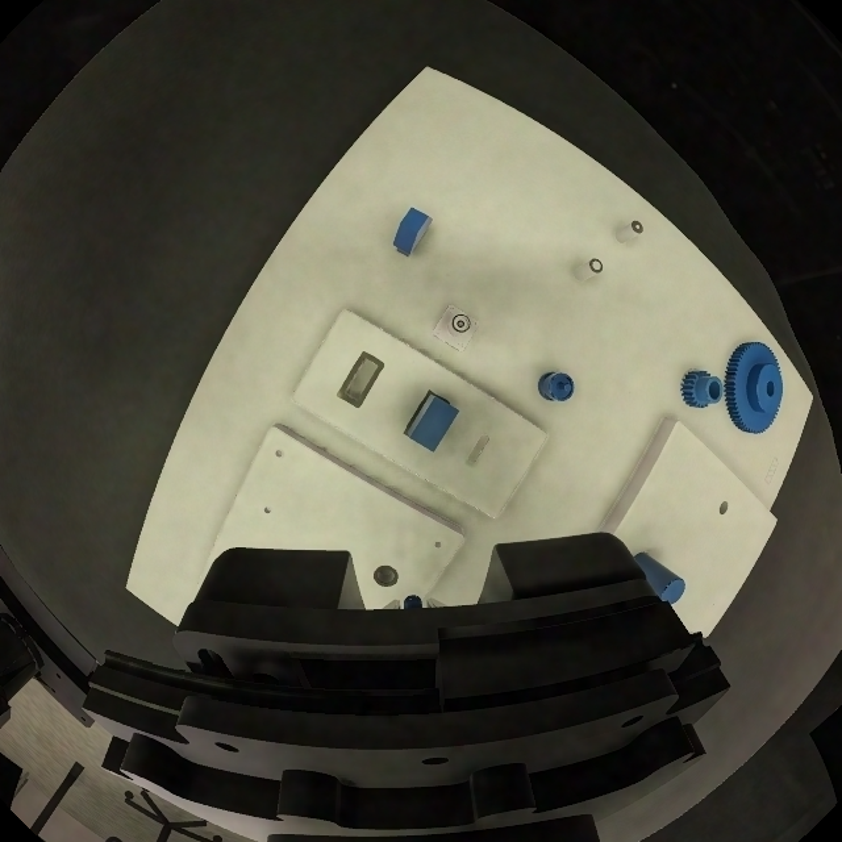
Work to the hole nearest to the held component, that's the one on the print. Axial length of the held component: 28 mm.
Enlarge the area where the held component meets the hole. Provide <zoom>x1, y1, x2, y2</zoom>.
<zoom>350, 530, 490, 670</zoom>
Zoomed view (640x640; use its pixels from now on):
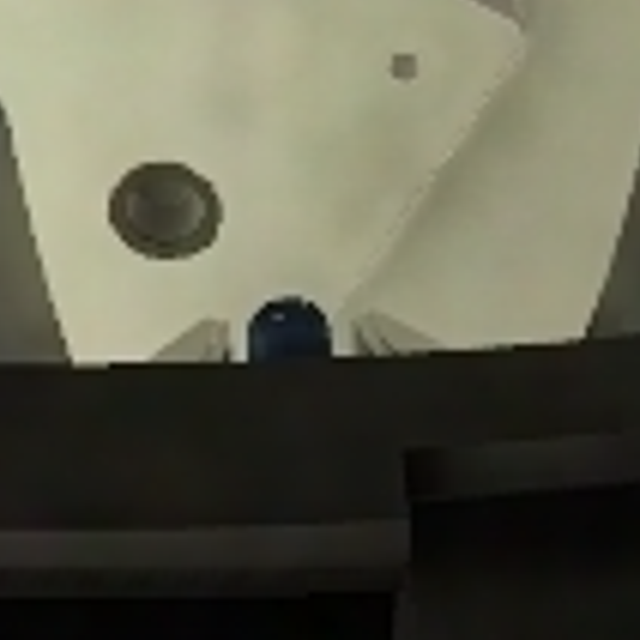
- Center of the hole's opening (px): (165, 212)
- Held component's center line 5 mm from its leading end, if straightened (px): (290, 357)
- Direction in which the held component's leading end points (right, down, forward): [-0.05, 0.00, 1.00]
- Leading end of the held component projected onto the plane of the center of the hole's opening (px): (279, 219)
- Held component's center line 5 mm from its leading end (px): (290, 352)
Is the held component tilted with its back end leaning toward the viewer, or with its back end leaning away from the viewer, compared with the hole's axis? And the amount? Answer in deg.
Hard to tell from this view: probably between 30° toward and 2° away. I'd look again from closer, or from another side.
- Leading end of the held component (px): (288, 330)
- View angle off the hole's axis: 29°
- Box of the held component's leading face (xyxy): [247, 294, 330, 366]
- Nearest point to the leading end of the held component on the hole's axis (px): (160, 323)
